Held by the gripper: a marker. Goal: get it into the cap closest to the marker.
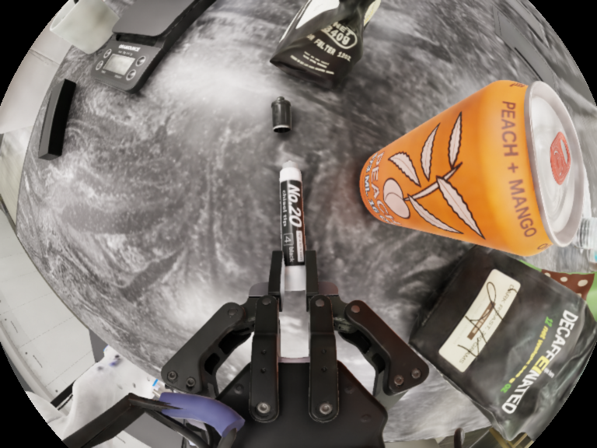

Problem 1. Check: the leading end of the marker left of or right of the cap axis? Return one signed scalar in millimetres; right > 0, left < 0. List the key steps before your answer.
Leading end at (289,160), cap at (282,130)
Gap along the axis ≈ 26.5 mm
Pushed straight in, it lands at (288,130)
Its miss has a component of 6.3 px right
Scale that way ≈ 1.19 px/mm
Offset = 6.3 / 1.19 = 5.3 mm
Answer: +5.3
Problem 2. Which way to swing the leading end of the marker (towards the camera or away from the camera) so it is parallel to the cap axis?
Towards
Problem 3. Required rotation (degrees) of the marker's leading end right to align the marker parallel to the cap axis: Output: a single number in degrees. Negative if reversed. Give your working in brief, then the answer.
Leading end at (289,160)
50 mm back along its center line: (292,219)
If it were straight, that would be at (293,221)
The difference has a component of 1.1 px left
At about 1.27 px/mm, that's 1.1 / 1.27 = 0.9 mm
Its tail end leans asin(0.9 / 50) = 1° that way, so its leading end points right
Answer: -1
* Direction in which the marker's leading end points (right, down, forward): [-0.05, -0.98, 0.21]
